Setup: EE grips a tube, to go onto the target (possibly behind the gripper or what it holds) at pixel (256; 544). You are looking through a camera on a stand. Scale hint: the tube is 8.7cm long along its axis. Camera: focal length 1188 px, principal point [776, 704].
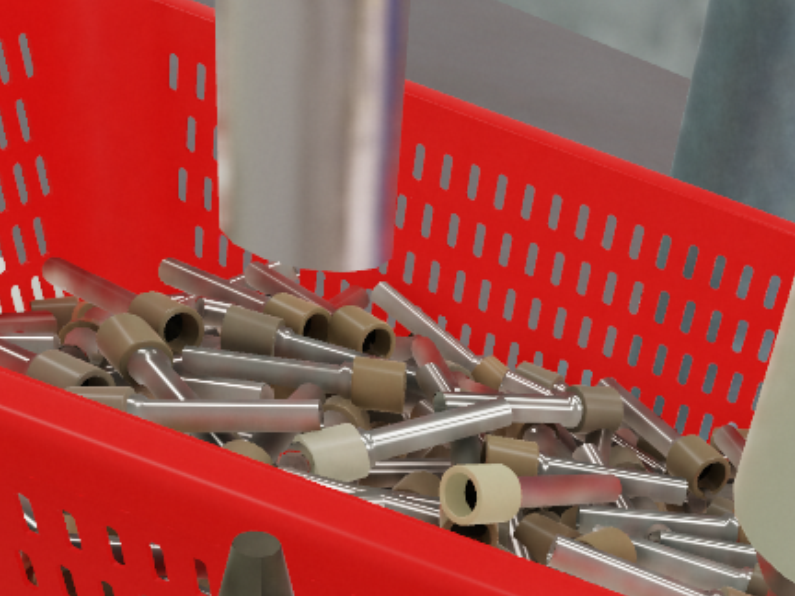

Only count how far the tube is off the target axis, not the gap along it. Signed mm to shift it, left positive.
3.7 mm
